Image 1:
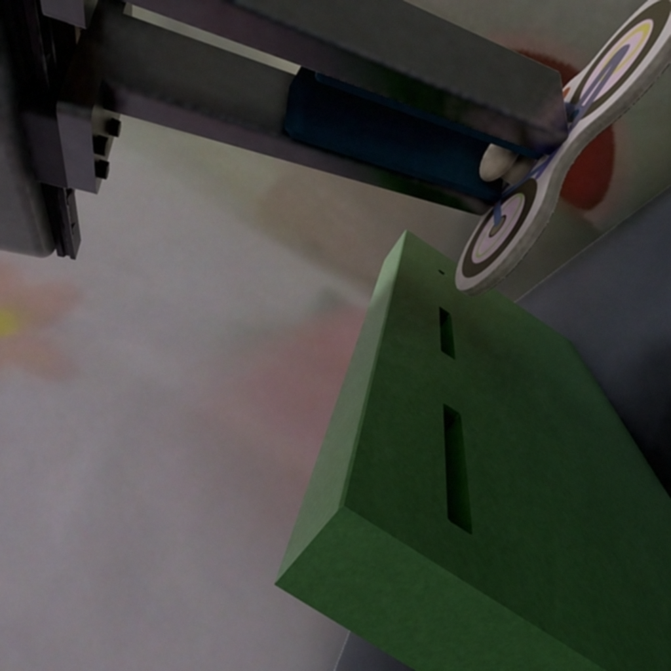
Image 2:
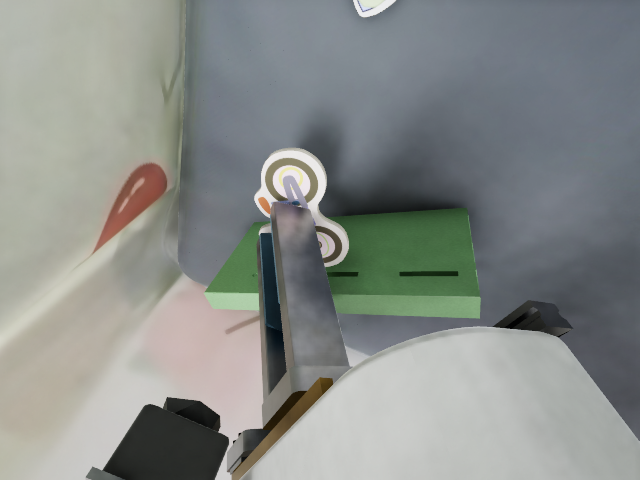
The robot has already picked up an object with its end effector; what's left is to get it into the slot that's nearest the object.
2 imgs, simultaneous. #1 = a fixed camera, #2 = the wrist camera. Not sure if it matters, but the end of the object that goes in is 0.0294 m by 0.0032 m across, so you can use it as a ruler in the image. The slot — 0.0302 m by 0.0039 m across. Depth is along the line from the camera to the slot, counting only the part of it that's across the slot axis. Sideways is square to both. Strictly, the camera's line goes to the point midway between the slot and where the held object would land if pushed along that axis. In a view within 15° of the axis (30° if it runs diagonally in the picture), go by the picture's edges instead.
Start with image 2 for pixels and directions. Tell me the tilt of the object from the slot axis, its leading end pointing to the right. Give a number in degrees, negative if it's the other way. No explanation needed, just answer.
1.2

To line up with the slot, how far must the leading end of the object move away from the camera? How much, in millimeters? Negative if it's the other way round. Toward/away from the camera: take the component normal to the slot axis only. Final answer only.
3.2

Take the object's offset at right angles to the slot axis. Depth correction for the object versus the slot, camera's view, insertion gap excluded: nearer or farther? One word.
farther

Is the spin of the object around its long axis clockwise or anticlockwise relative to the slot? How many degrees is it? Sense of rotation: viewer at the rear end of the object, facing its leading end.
Anticlockwise, 5.8°

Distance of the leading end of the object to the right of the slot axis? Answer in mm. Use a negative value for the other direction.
-1.6

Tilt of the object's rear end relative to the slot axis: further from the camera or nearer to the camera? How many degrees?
Nearer, 0.4°
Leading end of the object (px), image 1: [460, 289]
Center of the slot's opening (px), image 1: [446, 330]
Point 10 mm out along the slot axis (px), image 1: [472, 298]
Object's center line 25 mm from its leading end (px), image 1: [530, 198]
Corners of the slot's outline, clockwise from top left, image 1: [439, 306], [451, 314], [455, 360], [441, 350]
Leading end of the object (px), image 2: [327, 265]
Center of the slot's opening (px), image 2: [333, 274]
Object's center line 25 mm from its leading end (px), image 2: [315, 229]
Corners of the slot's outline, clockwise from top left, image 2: [310, 272], [358, 271], [357, 276], [308, 276]
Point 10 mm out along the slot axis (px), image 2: [329, 261]
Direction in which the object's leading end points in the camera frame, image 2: [0.26, 0.79, 0.56]
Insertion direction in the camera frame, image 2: [0.24, 0.80, 0.56]
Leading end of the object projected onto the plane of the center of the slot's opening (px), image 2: [331, 278]
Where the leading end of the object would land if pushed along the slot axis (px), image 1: [434, 322]
